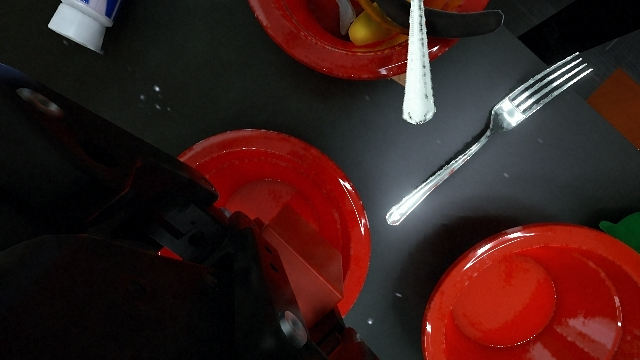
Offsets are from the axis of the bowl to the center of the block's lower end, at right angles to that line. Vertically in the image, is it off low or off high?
High

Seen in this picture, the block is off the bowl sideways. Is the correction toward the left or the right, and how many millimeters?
Toward the left, 34 mm

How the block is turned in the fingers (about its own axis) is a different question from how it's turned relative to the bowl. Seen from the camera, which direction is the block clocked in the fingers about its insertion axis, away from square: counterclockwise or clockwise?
counterclockwise
